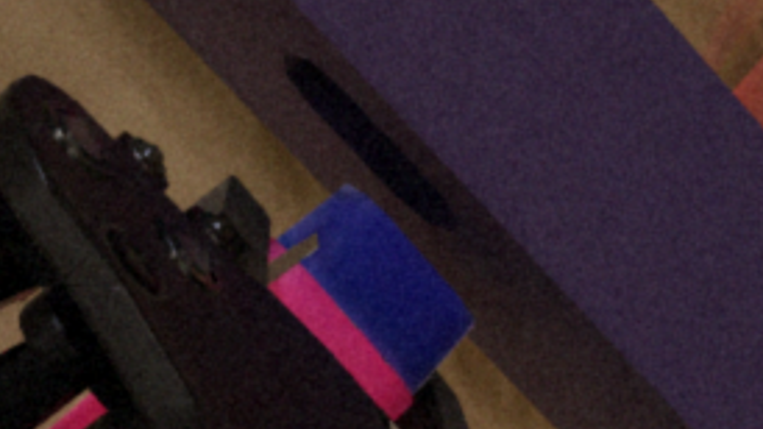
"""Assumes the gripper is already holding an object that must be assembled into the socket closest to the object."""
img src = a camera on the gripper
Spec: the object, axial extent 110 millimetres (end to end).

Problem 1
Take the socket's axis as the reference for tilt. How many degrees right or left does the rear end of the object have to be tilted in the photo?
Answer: 2° right.

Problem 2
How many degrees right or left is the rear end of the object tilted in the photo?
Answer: 2° left.

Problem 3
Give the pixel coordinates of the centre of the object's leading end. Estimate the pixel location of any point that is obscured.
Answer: [409, 256]

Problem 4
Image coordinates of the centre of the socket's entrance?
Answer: [369, 144]

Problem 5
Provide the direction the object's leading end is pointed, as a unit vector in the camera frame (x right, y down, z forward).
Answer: [0.72, -0.68, 0.15]

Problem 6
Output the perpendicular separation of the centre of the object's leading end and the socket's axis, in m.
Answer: 0.0128
